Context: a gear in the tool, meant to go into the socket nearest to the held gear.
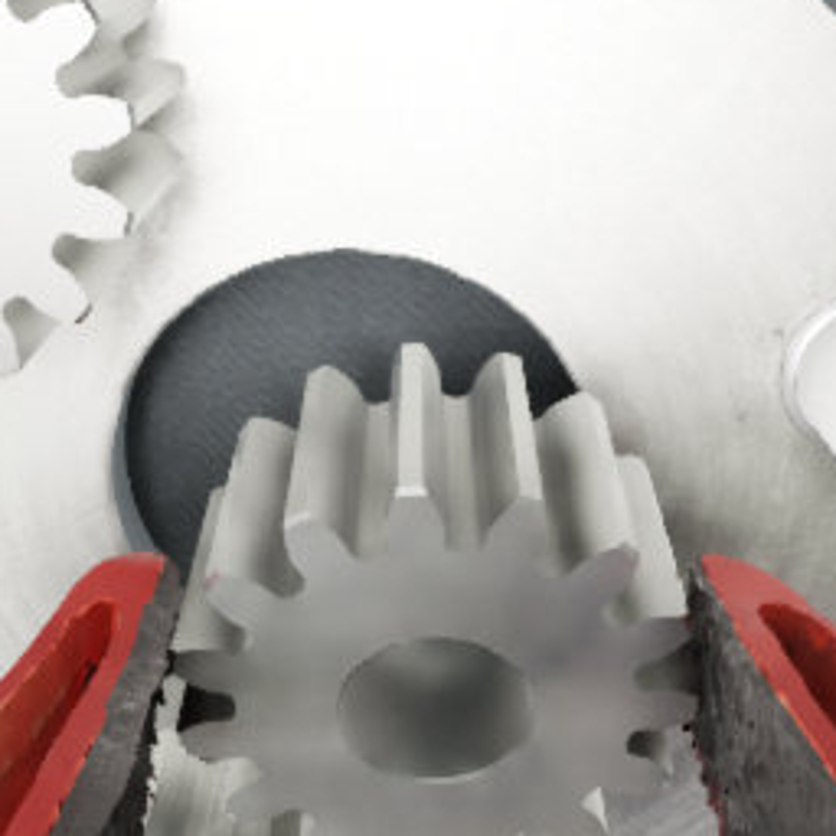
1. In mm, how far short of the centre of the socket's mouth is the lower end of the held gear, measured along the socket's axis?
12.8 mm

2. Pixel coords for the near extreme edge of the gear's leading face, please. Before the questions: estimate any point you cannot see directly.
(443, 341)

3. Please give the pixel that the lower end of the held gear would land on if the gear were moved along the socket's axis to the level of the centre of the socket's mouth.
(431, 487)

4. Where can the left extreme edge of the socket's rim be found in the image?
(109, 471)

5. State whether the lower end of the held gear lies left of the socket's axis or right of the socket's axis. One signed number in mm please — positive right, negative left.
+8.1

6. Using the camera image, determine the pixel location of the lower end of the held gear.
(432, 542)

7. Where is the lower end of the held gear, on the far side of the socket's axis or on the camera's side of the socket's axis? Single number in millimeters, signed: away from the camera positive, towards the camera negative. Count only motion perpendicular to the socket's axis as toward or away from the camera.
-0.4

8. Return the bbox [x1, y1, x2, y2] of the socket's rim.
[109, 254, 598, 691]

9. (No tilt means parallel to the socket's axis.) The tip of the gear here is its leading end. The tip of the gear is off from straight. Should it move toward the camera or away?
away

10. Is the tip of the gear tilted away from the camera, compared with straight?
No

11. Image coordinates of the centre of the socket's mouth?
(352, 487)

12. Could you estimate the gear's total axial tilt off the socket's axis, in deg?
6.4
